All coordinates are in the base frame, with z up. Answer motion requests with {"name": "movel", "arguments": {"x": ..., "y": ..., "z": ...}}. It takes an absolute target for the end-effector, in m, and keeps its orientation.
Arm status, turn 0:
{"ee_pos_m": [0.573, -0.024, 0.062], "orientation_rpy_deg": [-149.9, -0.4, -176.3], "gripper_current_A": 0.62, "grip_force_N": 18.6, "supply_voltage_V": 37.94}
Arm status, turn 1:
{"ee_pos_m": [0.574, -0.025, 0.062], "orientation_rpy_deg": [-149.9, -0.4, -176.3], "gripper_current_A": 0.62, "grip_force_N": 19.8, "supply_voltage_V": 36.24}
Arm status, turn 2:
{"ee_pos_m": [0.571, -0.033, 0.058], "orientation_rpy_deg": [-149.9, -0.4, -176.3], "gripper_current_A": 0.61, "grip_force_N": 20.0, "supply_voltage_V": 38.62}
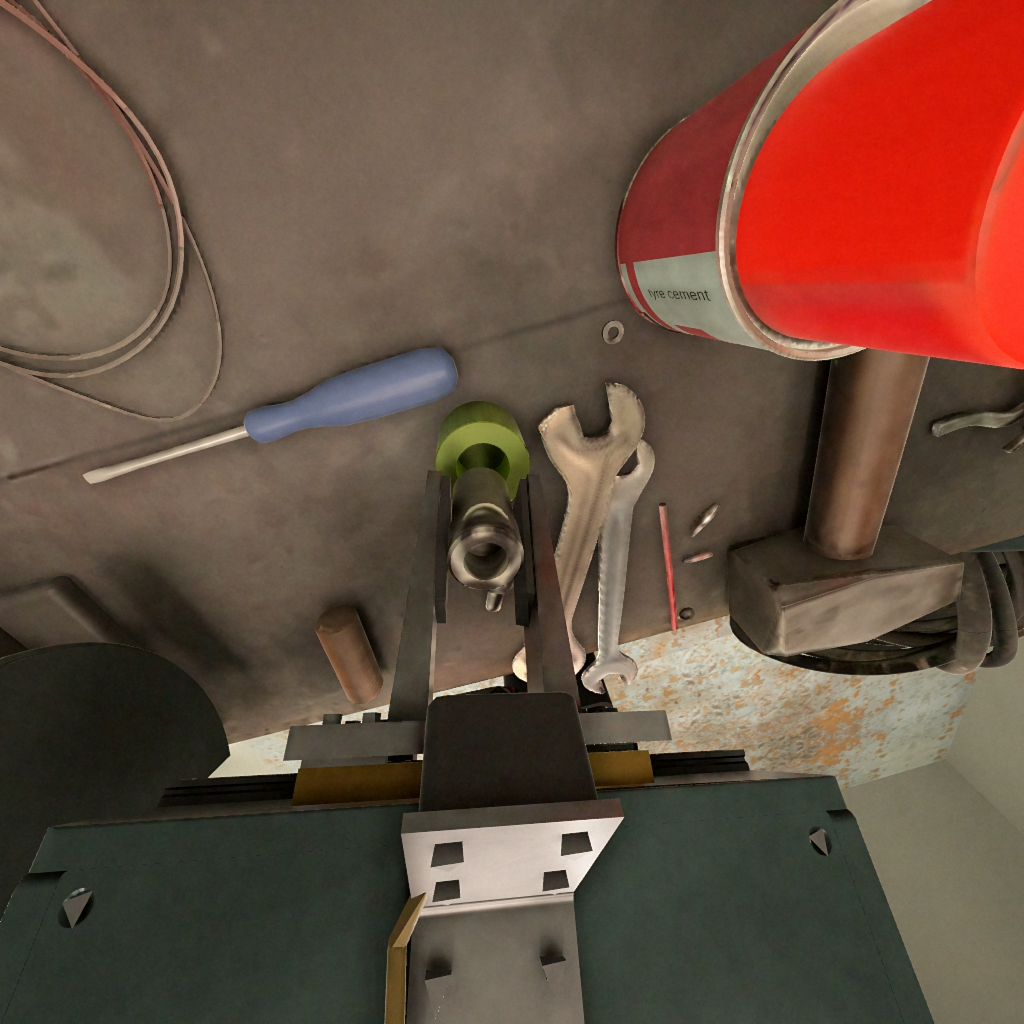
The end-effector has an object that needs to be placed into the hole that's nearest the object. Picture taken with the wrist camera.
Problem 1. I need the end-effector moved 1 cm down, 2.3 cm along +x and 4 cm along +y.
{"name": "movel", "arguments": {"x": 0.594, "y": 0.007, "z": 0.048}}
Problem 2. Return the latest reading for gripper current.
0.61 A
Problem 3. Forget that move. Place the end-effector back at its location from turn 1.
{"name": "movel", "arguments": {"x": 0.574, "y": -0.025, "z": 0.062}}
